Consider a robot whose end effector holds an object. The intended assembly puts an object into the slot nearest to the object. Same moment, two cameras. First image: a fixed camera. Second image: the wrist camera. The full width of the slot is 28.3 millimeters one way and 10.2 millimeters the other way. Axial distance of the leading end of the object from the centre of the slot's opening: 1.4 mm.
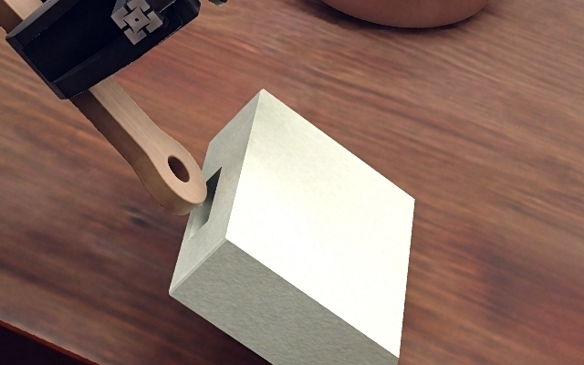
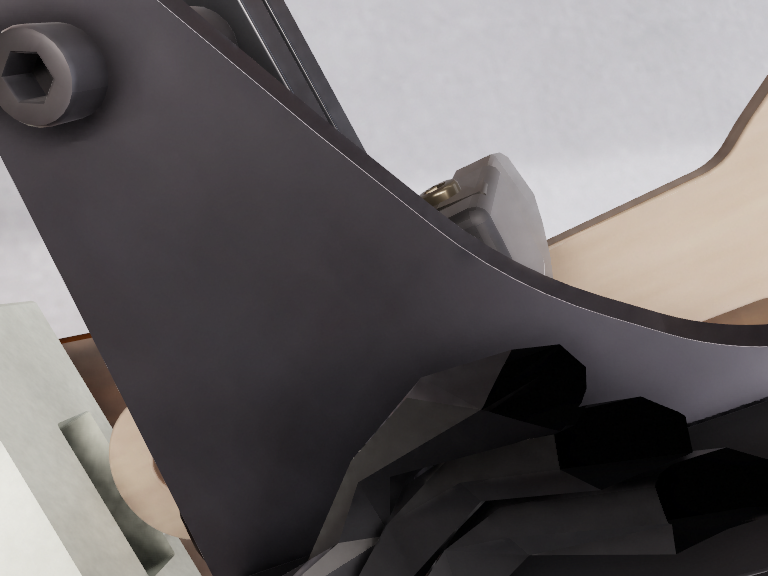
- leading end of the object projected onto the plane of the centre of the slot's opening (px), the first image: (201, 206)
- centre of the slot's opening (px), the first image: (205, 202)
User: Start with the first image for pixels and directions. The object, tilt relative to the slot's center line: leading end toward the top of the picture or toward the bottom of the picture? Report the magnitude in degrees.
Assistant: 11.8 deg down
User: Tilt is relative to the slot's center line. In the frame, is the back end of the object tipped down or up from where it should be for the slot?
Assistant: up
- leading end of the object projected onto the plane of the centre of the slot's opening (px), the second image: (122, 487)
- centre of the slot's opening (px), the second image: (118, 491)
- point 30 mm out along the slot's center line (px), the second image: (273, 397)
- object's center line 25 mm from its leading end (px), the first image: (143, 144)
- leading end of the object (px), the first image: (198, 203)
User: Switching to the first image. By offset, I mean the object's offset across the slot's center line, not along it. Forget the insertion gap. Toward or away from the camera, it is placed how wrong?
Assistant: Too far away from the camera
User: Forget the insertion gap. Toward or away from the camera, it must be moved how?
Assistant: Toward the camera
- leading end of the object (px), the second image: (129, 482)
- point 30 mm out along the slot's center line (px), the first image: (125, 147)
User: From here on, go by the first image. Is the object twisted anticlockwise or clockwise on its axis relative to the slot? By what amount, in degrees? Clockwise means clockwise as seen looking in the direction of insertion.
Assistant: 5.2 deg anticlockwise
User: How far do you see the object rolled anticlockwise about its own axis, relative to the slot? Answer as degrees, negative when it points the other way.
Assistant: 5.2
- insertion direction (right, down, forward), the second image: [-0.85, 0.52, 0.11]
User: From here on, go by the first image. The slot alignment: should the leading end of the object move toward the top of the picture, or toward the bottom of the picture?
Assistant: up
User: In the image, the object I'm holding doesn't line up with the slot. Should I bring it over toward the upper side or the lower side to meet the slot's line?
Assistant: upper
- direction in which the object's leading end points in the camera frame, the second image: [-0.88, 0.40, 0.27]
